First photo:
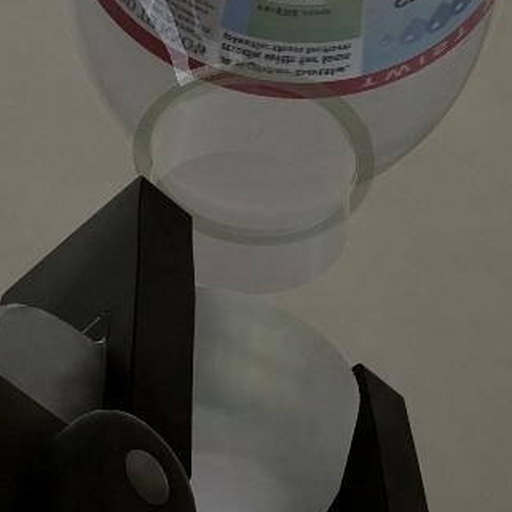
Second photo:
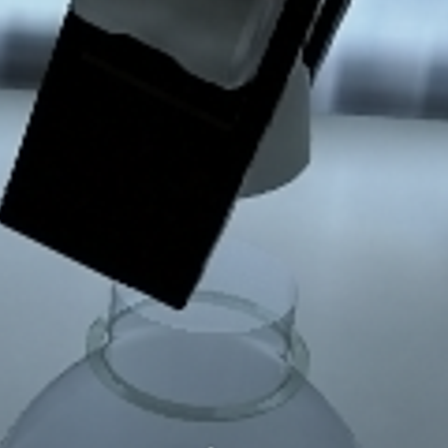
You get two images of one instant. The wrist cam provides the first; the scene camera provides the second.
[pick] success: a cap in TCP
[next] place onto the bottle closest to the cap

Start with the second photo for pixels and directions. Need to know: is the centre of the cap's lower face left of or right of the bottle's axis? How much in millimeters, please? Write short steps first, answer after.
Leading end at (184, 157), bottle at (205, 280)
Gap along the axis ≈ 17.0 mm
Pushed straight on, it lands at (172, 284)
Its miss has a component of 32.4 px left
Scale that way ≈ 8.37 px/mm
Offset = 32.4 / 8.37 = 3.9 mm
=> 3.9 mm left

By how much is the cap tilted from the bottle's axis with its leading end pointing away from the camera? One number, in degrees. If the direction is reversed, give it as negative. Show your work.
If it were straight, the cap would be seen about 64° from end-on
It's seen about 69° from end-on
Its back end leans 69 - 64 = 5° away from the camera, so its leading end points toward the camera
=> -5

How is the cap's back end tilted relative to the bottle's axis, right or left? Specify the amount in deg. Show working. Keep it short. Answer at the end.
Leading end at (184, 157)
10 mm back along its center line: (184, 72)
If it were straight, that would be at (192, 75)
The difference has a component of 8.6 px left
At about 9.1 px/mm, that's 8.6 / 9.1 = 0.9 mm
Its back end leans asin(0.9 / 10) = 5° that way, so its leading end points right
=> 5 degrees left

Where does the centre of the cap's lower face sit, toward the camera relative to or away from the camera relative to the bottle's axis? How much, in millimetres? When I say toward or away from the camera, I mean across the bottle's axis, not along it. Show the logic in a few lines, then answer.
The second photo: leading end at (184, 157), bottle at (205, 280)
The first photo: leading end at (222, 374), bottle at (245, 226)
Let g be the gap along the axis, d the offset away from the second photo's camera, and s the offset to the right in the second photo
s ≈ -3.9 mm
In the second photo it looks 13.5 mm out along the axis: 0.85 g + 0.53 d + 0.01 s = 13.5
In the first photo it looks -0.3 mm across the axis (right is positive): -0.89 d + 0.45 s = -0.3
Solving: g = 16.9 mm, d = -1.6 mm
=> 1.6 mm toward
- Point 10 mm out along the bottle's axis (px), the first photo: (236, 296)
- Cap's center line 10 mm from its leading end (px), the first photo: (198, 458)
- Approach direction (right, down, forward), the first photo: [0.06, -0.67, 0.74]
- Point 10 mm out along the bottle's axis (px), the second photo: (213, 208)
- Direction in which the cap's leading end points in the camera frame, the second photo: [-0.02, 0.98, 0.22]
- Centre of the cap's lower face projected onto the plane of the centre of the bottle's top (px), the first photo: (238, 251)
